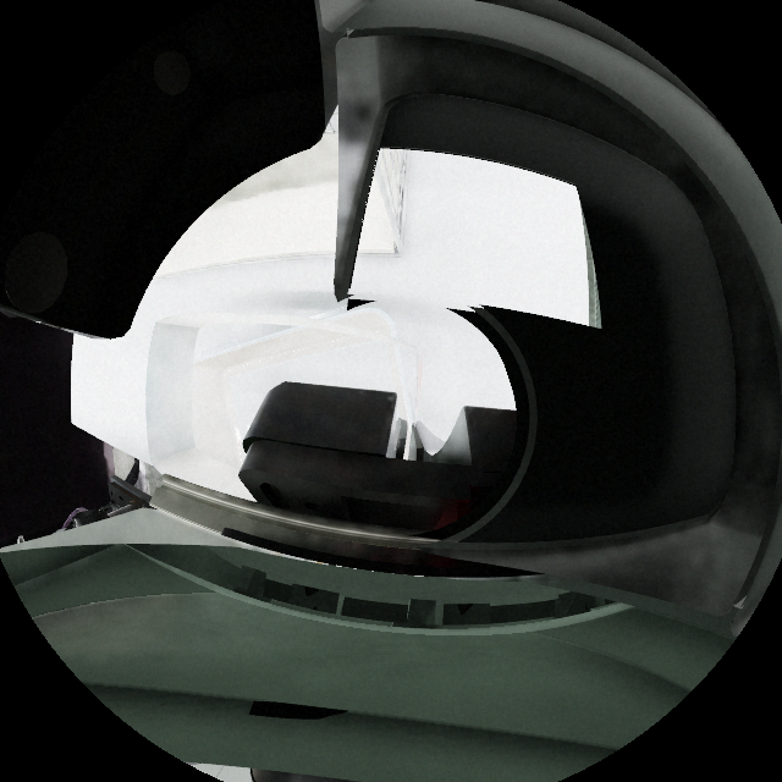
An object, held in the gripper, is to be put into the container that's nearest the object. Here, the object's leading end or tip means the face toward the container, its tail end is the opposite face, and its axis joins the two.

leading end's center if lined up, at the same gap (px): (272, 419)
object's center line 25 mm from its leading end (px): (264, 413)

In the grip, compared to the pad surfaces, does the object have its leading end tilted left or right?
right

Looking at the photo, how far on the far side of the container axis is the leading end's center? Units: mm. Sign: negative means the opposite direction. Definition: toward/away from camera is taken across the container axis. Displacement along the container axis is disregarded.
-10.8

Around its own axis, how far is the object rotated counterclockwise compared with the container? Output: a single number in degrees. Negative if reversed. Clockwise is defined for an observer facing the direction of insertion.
-18.9

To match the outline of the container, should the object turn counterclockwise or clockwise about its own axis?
counterclockwise
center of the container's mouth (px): (276, 418)
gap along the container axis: 5.6 mm

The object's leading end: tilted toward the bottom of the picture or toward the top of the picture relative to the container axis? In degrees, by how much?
2.5° up

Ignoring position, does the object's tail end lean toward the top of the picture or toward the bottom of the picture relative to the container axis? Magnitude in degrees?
2.5° down
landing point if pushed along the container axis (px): (286, 406)
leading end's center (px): (283, 407)
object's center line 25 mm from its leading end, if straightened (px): (264, 411)

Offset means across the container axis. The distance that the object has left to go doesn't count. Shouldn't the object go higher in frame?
No

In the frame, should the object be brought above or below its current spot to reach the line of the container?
Below
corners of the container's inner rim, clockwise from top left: (180, 368), (386, 307), (419, 479), (207, 496)
